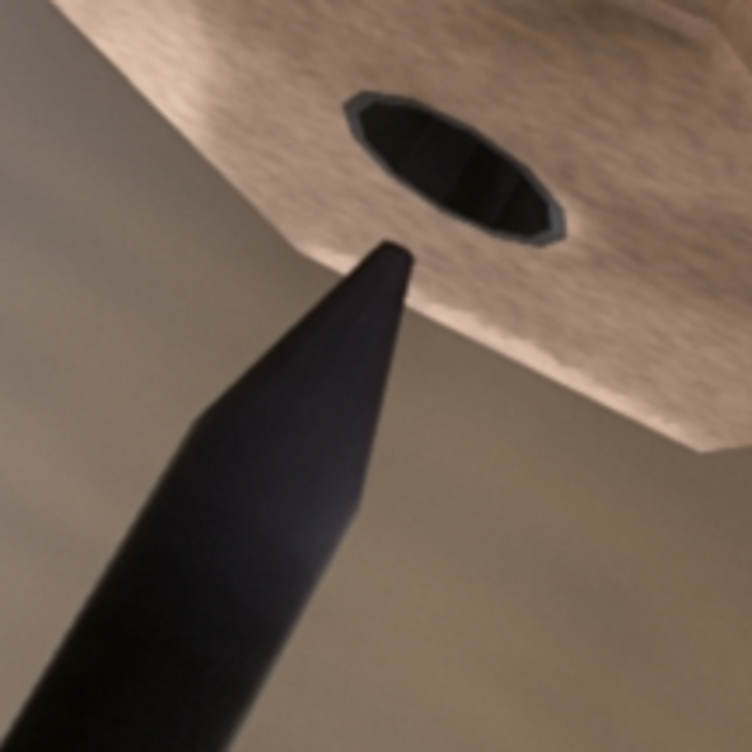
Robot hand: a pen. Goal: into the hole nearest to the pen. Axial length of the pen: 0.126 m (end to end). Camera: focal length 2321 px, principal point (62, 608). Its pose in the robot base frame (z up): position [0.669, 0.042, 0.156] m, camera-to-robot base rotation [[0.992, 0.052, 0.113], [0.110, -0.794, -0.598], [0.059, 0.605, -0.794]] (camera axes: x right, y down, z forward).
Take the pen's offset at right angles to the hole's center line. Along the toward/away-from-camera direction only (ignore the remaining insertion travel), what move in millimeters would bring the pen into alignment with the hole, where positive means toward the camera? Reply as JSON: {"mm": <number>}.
{"mm": -2.5}
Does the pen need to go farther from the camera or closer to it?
Farther from the camera, by 2.5 mm.
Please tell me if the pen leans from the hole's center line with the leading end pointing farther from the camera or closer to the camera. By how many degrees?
8° farther
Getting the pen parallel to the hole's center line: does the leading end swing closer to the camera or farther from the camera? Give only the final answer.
closer
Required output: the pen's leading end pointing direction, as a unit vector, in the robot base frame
[0.47, 0.58, -0.67]
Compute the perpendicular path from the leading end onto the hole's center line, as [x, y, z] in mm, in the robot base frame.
[0.5, -1.8, -1.8]
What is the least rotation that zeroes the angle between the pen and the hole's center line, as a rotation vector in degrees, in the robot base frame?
[7, -4, 1]
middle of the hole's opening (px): (454, 170)
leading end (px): (397, 251)
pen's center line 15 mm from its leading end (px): (251, 507)
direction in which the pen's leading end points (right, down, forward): [0.49, -0.84, 0.23]
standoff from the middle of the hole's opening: 0.58 cm
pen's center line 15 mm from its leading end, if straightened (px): (233, 508)
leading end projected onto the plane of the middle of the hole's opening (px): (459, 153)
